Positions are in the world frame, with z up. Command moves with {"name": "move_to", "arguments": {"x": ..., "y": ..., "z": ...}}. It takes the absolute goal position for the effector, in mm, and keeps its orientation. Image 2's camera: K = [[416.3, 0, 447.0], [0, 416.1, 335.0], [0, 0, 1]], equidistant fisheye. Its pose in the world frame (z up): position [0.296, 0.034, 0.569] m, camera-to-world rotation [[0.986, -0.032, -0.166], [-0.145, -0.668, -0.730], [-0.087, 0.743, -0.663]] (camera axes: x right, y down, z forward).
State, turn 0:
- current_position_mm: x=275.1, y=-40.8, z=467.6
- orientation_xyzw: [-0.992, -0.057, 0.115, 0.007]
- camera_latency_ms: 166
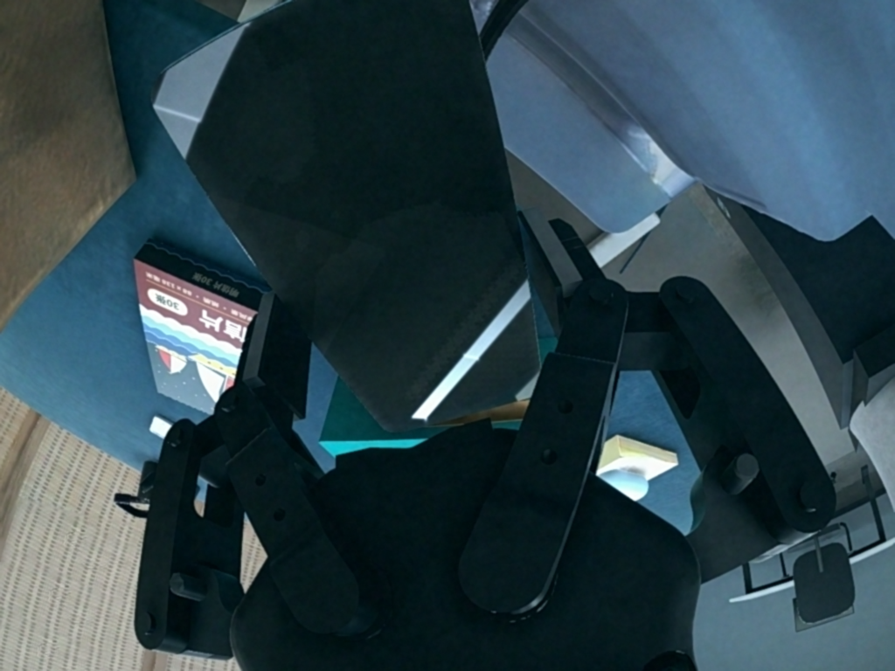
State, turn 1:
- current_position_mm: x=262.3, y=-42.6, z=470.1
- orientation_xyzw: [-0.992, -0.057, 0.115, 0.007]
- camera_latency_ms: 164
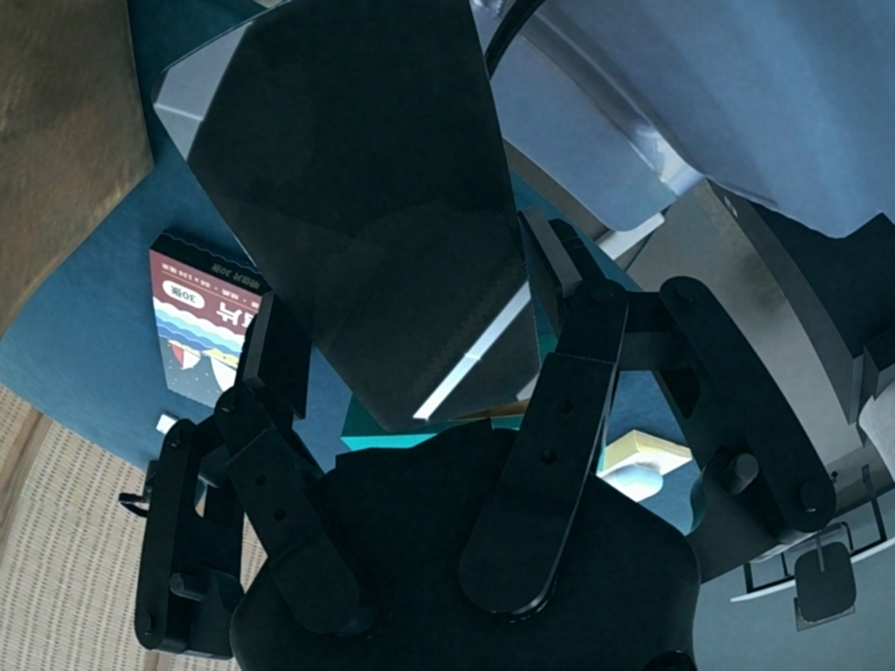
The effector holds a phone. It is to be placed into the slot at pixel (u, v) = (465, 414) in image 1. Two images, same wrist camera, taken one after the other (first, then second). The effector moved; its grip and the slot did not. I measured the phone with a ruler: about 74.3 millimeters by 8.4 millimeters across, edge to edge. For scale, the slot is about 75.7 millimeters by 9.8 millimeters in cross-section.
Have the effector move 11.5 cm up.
{"name": "move_to", "arguments": {"x": 262.3, "y": -42.6, "z": 585.1}}
